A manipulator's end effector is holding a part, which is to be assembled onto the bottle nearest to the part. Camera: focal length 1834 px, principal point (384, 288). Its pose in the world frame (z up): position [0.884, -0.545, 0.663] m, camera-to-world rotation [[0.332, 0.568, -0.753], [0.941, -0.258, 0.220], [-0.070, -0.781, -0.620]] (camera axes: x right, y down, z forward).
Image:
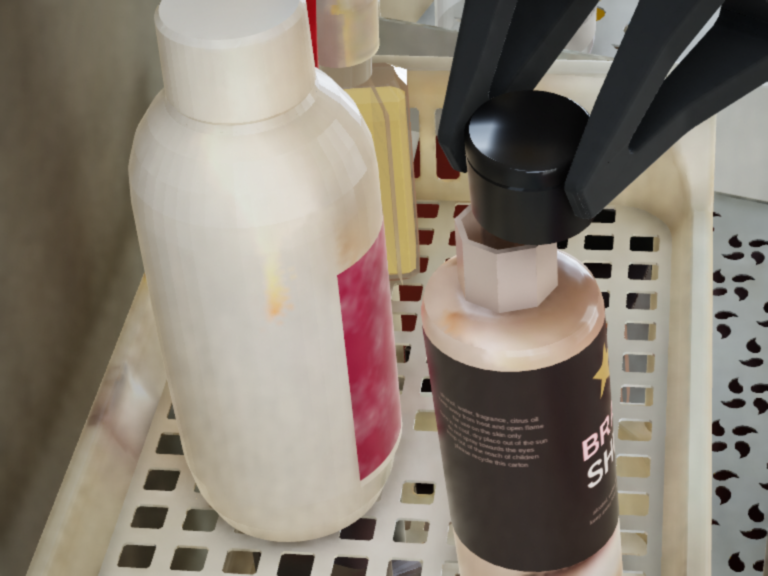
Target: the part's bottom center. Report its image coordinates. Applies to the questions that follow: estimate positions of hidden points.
(534, 201)
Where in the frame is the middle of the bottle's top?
(505, 222)
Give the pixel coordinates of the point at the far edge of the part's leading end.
(533, 159)
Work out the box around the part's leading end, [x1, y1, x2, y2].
[470, 160, 598, 244]
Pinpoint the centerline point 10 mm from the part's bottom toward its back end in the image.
(534, 164)
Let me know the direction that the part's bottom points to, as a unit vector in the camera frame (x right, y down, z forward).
[0.05, 0.72, 0.70]
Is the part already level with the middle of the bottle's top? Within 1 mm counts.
No
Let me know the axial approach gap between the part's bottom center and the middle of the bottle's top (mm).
9
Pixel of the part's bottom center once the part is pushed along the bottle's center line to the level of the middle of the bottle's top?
(535, 234)
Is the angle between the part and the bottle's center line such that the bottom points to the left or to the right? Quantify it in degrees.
1.2° left
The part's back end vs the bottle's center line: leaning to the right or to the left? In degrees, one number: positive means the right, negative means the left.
1.2
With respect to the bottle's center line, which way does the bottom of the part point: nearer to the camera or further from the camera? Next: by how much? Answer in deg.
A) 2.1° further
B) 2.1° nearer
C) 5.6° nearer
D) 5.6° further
D
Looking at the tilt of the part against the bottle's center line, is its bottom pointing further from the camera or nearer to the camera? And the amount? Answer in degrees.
5.6° further
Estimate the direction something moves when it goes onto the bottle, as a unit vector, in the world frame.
[0.00, 0.00, -1.00]
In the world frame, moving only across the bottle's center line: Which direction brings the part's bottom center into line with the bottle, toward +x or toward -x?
-x
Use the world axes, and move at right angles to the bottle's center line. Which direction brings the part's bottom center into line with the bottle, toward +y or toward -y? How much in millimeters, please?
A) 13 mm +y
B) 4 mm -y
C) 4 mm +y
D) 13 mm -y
B
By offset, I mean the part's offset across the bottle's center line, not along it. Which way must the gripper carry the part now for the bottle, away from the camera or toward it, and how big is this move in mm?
Away from the camera, 5 mm.
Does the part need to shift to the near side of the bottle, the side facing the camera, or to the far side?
far
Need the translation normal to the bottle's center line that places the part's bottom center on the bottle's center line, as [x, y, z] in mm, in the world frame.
[-6.6, -4.1, 0.0]
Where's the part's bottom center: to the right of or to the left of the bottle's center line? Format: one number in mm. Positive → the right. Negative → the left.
6
